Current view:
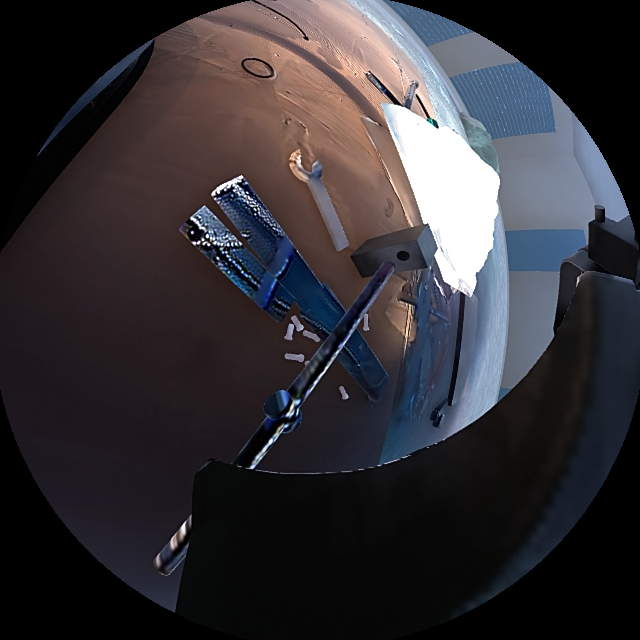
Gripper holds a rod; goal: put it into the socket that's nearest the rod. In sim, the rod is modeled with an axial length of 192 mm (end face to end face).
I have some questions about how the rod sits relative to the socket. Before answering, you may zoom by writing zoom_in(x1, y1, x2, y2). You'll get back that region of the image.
zoom_in(360, 200, 460, 300)
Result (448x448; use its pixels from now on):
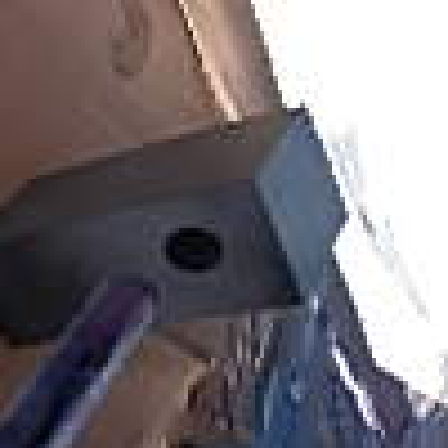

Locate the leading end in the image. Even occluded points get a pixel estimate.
(129, 294)

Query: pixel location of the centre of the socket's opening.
(193, 250)

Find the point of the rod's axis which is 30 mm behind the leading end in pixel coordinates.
(40, 428)

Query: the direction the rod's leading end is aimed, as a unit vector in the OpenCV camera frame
[0.54, -0.67, 0.51]

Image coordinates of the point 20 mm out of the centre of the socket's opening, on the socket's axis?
(143, 320)

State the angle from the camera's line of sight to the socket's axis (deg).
37 deg

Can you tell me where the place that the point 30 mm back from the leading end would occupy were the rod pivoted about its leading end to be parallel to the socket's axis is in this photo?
(25, 428)

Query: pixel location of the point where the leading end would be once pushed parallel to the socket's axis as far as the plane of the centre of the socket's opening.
(182, 223)

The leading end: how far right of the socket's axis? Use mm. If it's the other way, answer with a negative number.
-3.7

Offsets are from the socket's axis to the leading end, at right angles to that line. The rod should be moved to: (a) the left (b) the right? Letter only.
b

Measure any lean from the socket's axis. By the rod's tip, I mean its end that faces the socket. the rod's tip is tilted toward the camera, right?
no

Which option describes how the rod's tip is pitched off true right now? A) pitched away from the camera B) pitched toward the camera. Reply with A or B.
A

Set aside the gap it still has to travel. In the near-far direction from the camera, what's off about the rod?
It's too near the camera.

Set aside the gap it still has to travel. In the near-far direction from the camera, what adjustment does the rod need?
Move it farther from the camera.

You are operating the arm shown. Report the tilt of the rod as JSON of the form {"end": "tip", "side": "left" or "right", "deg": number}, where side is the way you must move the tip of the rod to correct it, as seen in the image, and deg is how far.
{"end": "tip", "side": "right", "deg": 2}

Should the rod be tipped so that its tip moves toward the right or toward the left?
Its tip should move toward the right.
